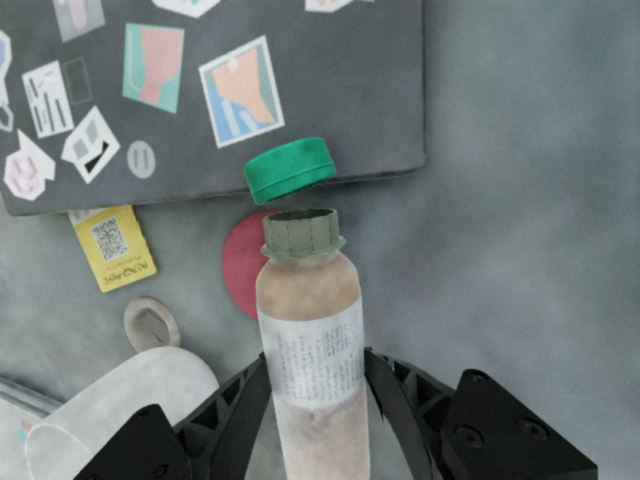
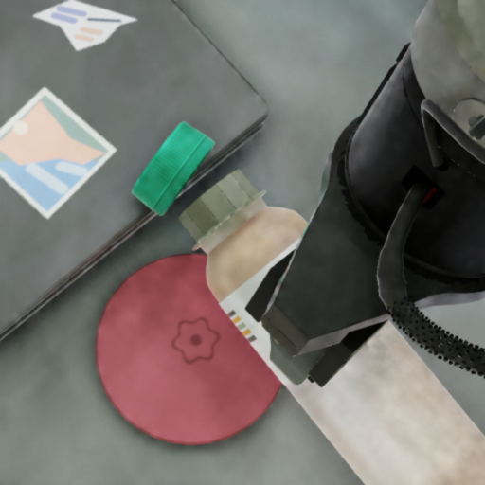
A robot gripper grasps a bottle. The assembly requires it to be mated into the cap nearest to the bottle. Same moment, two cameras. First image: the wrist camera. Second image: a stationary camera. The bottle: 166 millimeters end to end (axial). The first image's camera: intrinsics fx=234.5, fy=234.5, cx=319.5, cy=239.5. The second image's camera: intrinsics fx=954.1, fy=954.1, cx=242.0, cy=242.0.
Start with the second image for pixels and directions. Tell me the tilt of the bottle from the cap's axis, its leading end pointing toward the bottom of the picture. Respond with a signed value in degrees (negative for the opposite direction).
-15
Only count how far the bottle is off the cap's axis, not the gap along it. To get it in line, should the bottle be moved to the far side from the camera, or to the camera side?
To the far side from the camera, 4.5 mm.
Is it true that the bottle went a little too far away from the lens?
No
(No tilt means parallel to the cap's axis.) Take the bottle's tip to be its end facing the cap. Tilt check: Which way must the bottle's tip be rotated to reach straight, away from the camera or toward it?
The tip must be rotated 6° toward the camera.
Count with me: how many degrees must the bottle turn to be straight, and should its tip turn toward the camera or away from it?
6 degrees, toward the camera.
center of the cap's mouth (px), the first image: (297, 190)
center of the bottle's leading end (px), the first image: (300, 214)
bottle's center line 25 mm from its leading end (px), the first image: (305, 263)
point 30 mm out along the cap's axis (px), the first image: (319, 247)
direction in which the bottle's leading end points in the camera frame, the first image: [-0.09, -0.96, -0.26]
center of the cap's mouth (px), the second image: (188, 179)
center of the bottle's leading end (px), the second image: (208, 194)
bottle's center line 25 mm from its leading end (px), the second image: (244, 238)
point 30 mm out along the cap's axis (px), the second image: (243, 219)
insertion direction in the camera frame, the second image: [-0.81, -0.59, -0.07]
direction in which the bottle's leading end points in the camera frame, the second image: [-0.63, -0.77, 0.03]
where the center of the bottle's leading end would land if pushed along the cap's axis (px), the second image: (188, 179)
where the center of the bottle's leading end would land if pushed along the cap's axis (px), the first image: (291, 192)
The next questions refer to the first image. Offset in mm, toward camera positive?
3.6 mm
